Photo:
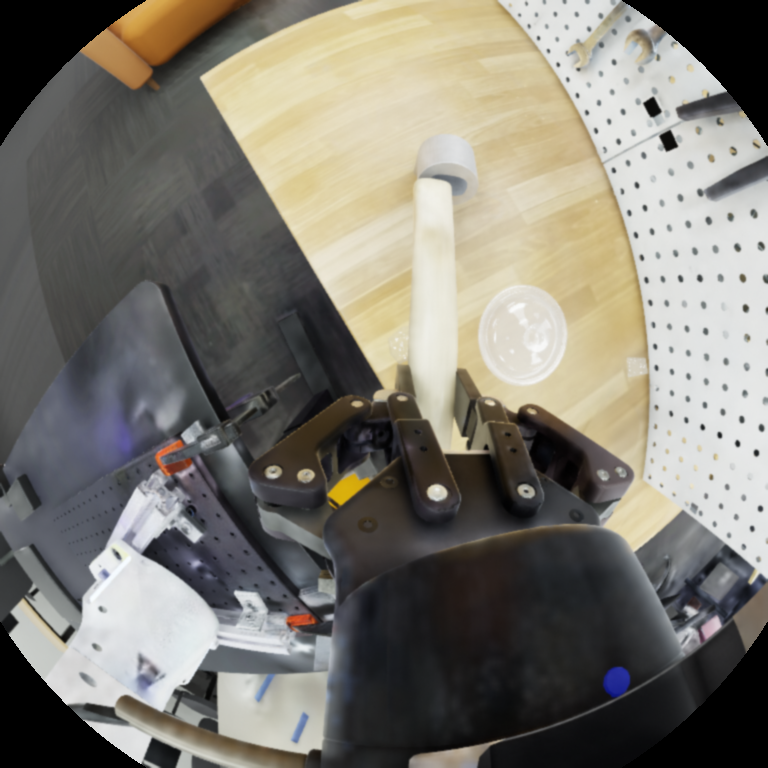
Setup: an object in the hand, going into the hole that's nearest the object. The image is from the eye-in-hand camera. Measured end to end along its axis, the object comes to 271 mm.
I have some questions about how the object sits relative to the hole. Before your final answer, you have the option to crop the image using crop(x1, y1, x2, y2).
crop(390, 150, 540, 300)
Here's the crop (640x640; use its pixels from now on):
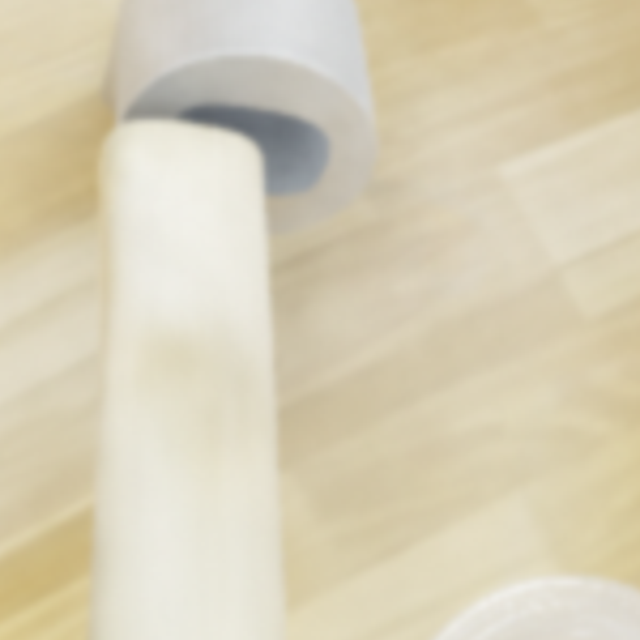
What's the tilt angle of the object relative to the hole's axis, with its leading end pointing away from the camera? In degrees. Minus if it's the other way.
-3
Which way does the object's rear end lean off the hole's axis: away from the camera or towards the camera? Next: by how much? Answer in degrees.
Away, 3°
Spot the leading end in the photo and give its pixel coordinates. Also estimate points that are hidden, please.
(180, 157)
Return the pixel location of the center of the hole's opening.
(247, 151)
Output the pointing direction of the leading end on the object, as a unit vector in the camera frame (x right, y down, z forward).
[0.06, -0.99, 0.15]
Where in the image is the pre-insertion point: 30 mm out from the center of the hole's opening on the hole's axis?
(253, 270)
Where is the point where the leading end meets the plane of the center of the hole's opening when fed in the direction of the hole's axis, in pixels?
(180, 149)
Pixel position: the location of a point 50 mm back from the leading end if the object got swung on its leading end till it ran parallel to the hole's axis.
(180, 371)
